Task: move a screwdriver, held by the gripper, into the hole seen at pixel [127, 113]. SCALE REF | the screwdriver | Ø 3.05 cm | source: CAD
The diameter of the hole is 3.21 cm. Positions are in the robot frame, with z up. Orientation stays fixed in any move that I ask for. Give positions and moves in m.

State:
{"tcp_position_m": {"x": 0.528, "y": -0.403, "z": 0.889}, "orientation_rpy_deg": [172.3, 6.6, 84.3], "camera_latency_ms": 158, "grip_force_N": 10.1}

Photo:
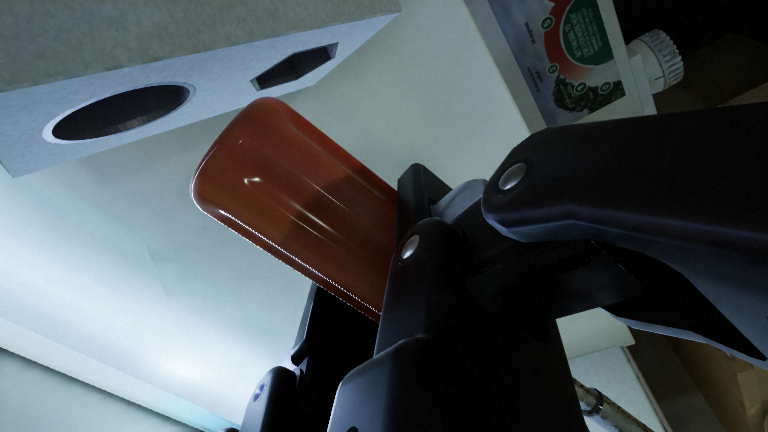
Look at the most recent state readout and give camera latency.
158 ms

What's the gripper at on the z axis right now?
0.889 m
